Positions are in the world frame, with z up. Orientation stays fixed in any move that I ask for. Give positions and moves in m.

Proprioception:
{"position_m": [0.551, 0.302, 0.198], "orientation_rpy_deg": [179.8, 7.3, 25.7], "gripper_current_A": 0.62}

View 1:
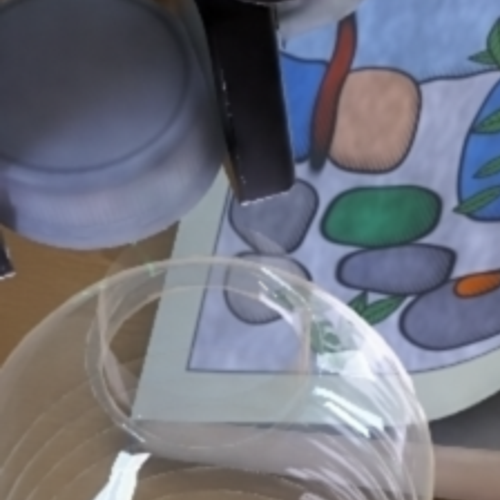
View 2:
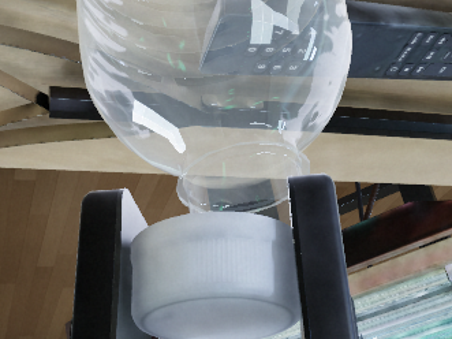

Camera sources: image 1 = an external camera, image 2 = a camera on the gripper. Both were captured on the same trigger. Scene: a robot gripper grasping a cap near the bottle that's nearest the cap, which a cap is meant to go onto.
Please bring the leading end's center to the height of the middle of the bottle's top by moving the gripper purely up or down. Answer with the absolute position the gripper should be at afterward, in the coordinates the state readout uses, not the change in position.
[0.551, 0.302, 0.177]
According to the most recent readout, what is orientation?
[179.8, 7.3, 25.7]
